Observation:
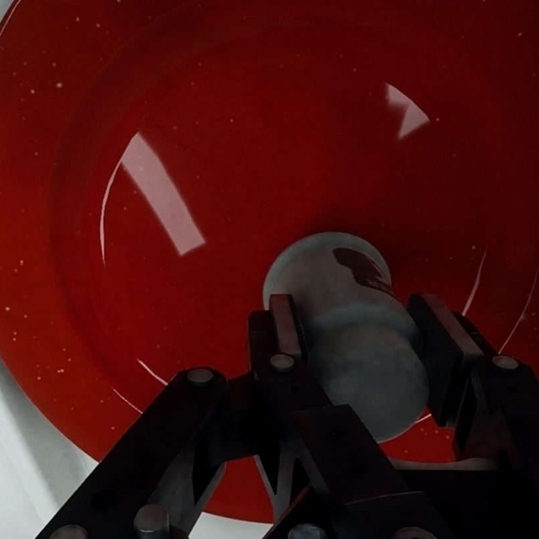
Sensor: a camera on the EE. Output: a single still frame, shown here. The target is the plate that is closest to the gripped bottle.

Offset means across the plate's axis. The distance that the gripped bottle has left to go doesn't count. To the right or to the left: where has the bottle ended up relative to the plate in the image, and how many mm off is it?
To the right, 19 mm
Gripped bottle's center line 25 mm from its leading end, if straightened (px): (328, 320)
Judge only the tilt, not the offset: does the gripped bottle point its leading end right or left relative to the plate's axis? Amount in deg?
7° left
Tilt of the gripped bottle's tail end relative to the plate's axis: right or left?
Right
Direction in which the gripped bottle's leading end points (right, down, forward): [0.03, -0.48, 0.88]
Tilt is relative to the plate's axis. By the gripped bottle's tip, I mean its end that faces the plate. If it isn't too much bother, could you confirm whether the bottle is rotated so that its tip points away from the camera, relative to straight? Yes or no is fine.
No
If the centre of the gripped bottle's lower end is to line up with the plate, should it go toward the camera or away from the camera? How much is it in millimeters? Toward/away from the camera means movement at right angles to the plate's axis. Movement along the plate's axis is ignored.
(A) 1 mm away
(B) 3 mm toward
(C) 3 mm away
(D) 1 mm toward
B
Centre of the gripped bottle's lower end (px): (325, 291)
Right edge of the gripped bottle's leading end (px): (389, 287)
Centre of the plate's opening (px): (274, 263)
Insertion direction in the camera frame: [0.16, -0.44, 0.88]
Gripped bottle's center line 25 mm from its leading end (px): (338, 323)
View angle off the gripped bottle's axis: 26°
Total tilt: 8°
